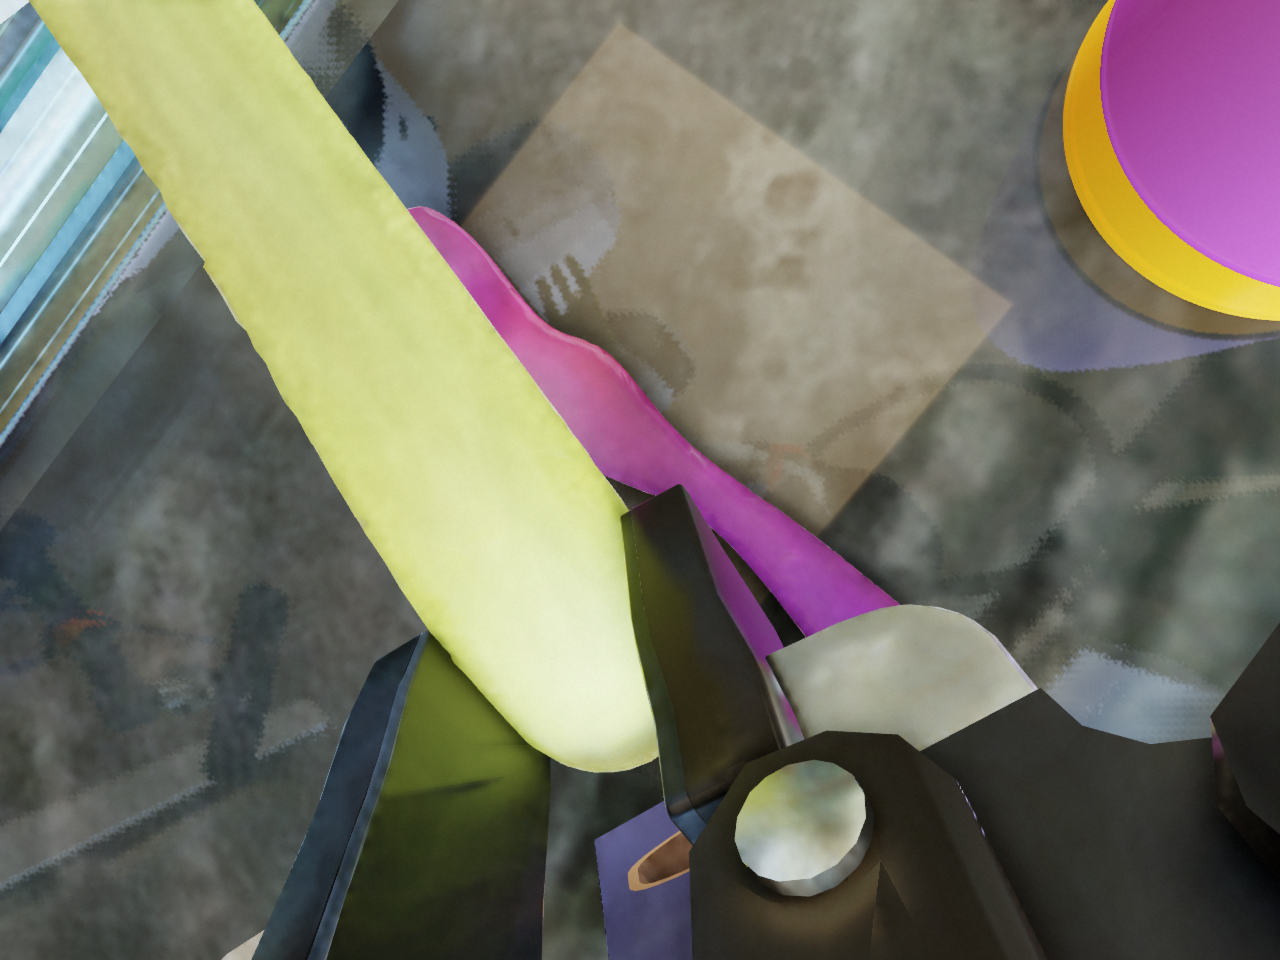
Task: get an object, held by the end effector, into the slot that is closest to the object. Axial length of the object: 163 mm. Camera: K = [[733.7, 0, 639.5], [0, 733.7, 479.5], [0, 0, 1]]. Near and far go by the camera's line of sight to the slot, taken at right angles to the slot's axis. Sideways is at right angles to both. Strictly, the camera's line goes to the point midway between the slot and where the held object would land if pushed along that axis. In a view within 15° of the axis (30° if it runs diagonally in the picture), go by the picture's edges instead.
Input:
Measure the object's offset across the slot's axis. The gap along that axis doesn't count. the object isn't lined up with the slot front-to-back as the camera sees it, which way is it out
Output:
forward, toward the camera
